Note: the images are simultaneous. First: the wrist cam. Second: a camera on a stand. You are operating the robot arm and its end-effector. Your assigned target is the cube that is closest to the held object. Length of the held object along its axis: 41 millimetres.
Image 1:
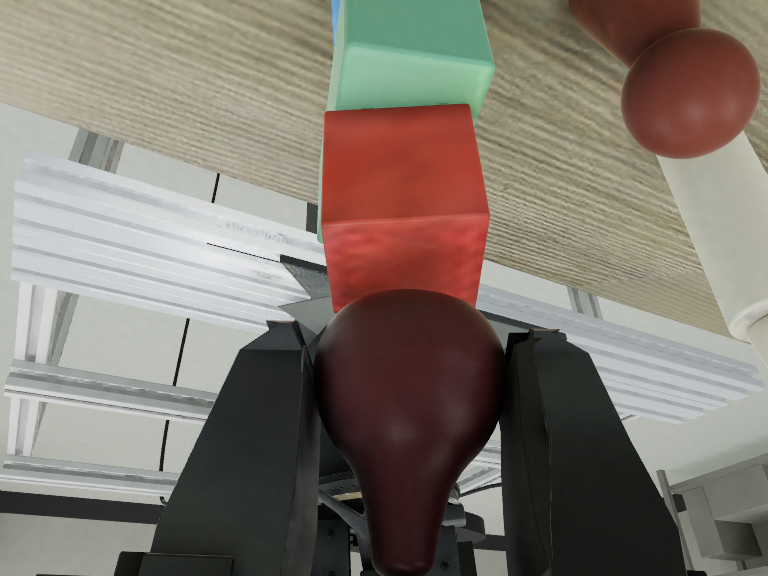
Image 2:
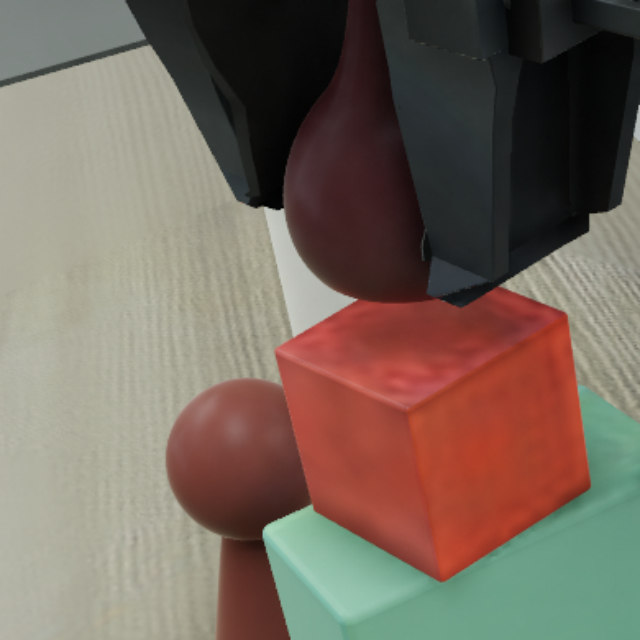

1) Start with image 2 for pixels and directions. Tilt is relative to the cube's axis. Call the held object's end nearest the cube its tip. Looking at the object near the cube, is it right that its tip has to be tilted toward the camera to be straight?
Yes
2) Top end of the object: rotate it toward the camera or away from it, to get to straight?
Away
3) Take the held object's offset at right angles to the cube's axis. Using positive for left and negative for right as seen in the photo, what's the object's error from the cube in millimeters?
-1.7 mm
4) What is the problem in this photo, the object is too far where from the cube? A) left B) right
B
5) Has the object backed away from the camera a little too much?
Yes
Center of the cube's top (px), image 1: (406, 272)
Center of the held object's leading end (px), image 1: (410, 331)
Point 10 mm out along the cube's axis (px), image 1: (409, 318)
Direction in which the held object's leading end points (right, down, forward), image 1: [0.06, -0.83, 0.55]
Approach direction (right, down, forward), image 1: [-0.04, -0.83, 0.56]
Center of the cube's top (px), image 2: (415, 327)
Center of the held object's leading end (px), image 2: (414, 248)
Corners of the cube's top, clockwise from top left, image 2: (267, 344), (427, 255), (575, 309), (401, 410)
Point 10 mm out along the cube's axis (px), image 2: (404, 264)
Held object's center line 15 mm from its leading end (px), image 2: (404, 149)
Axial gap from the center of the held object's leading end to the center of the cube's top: 11.3 mm
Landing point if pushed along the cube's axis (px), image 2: (426, 319)
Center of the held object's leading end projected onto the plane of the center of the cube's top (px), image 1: (407, 279)
